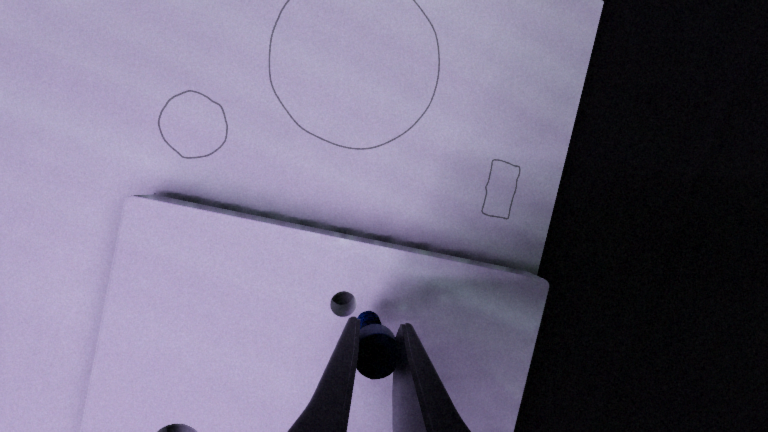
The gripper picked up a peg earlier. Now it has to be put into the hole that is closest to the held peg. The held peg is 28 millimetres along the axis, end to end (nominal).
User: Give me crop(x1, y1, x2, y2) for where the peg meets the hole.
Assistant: crop(300, 270, 420, 390)
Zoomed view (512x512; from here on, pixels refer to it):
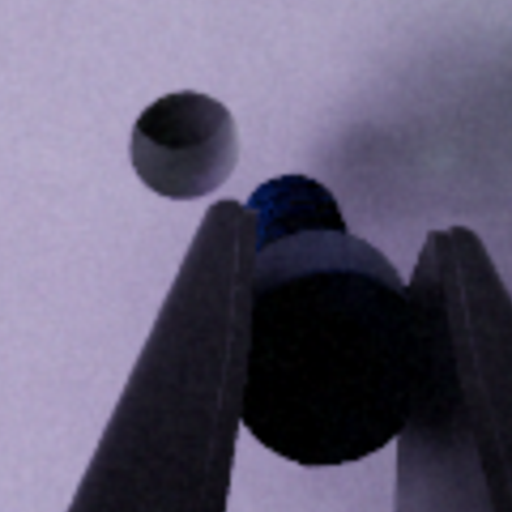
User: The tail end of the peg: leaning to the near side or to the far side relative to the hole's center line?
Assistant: near side
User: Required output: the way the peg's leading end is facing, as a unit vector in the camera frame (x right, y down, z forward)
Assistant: [-0.13, -0.05, 0.99]
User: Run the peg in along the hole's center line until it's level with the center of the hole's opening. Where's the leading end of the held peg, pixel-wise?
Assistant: [277, 183]
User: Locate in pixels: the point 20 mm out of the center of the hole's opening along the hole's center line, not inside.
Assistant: [197, 231]
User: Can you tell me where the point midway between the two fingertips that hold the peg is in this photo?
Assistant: [325, 242]
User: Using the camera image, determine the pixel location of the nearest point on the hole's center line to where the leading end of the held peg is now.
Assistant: [191, 182]
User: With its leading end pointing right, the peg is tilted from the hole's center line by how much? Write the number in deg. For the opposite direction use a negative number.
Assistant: 0
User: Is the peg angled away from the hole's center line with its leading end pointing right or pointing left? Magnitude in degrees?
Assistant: 0 degrees
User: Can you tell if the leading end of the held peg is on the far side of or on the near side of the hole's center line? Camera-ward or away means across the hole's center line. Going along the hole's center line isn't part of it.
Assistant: far side
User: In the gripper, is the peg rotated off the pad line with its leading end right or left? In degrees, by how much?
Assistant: left, 5 degrees
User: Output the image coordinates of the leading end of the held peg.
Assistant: [289, 222]
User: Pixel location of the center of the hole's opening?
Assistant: [186, 145]
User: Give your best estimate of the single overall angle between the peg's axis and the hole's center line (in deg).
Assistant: 2 degrees
